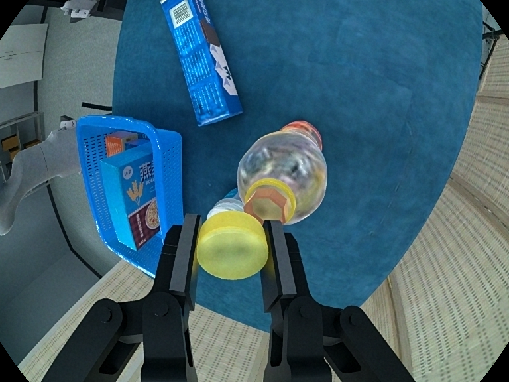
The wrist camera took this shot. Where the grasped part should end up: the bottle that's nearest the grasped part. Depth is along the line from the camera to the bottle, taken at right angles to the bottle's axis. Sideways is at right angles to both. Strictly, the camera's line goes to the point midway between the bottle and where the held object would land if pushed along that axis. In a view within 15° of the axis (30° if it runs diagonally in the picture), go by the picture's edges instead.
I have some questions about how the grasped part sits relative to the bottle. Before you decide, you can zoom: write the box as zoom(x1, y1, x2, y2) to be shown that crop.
zoom(170, 130, 330, 290)
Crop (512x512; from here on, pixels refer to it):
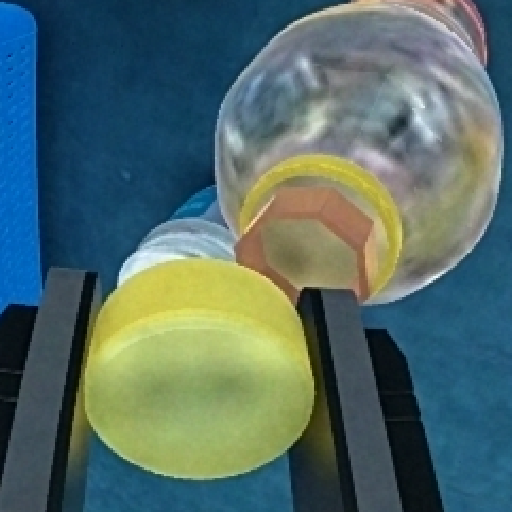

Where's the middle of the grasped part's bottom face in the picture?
(198, 342)

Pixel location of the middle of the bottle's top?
(300, 272)

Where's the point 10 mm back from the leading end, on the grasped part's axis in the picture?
(198, 390)

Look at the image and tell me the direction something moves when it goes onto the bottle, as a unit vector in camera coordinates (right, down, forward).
[0.30, -0.41, 0.86]

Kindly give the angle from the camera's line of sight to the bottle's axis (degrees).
35

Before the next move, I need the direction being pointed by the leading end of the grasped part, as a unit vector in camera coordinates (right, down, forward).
[-0.09, -0.44, 0.89]

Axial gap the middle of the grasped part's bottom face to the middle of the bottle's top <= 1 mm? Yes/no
No

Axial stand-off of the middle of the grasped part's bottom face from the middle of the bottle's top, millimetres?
23 mm

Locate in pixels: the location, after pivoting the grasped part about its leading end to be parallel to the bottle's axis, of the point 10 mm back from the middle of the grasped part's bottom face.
(169, 386)

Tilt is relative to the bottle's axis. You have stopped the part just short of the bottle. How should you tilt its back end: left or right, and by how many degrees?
Left, 20°

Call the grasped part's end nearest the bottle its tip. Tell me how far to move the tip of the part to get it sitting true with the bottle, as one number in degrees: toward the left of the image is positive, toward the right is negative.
-20°

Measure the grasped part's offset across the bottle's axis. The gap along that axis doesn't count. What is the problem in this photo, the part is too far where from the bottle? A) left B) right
A

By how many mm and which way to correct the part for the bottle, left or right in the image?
8 mm right
